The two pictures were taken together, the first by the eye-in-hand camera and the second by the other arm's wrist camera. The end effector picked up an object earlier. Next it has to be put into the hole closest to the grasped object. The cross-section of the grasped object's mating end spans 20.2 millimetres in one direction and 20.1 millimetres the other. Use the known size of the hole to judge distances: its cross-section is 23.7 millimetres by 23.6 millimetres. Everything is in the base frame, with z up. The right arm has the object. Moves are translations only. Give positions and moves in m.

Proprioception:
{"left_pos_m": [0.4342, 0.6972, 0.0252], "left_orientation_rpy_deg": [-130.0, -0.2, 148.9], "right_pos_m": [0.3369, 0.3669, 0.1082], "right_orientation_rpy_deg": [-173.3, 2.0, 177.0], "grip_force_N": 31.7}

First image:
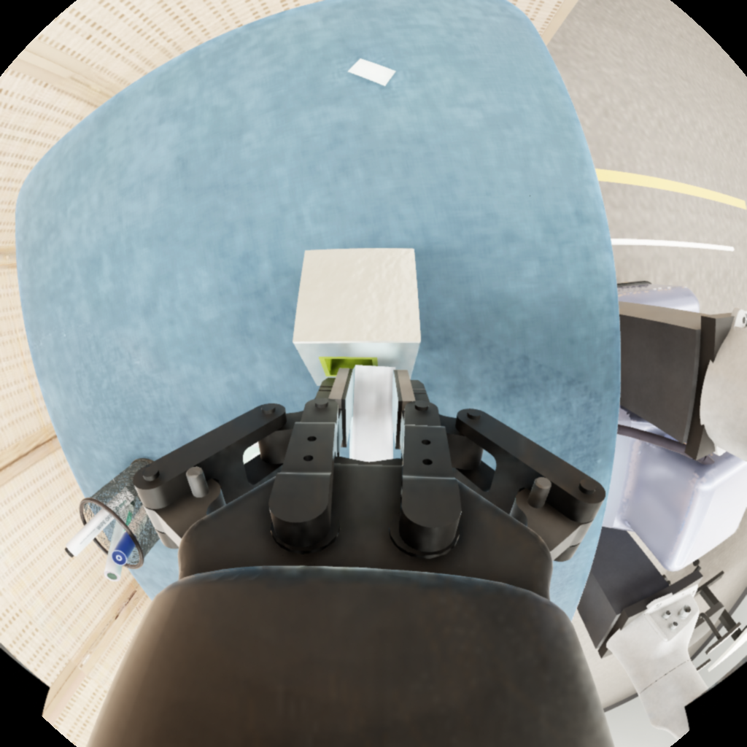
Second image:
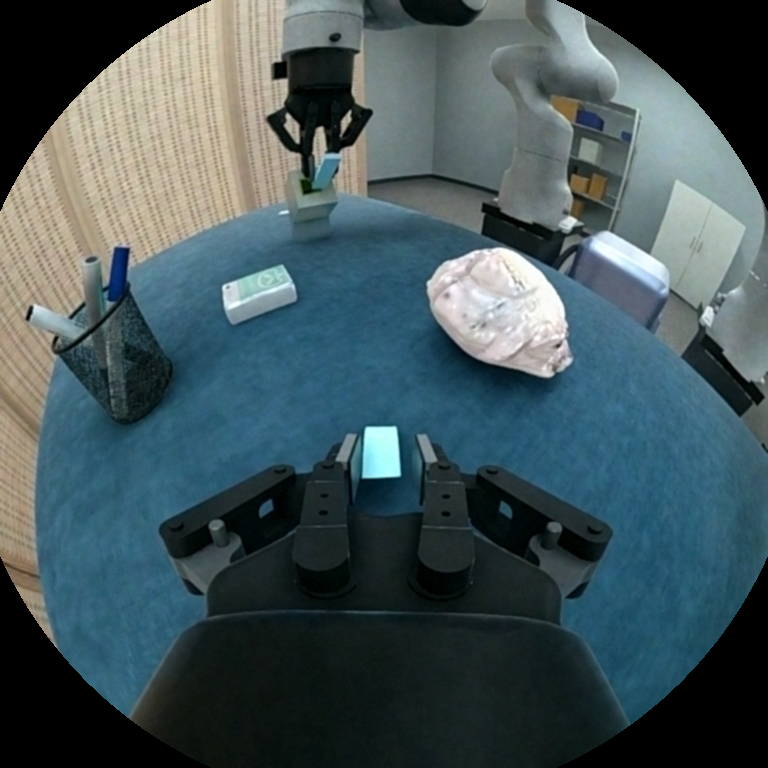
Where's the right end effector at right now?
[0.3369, 0.3669, 0.1082]
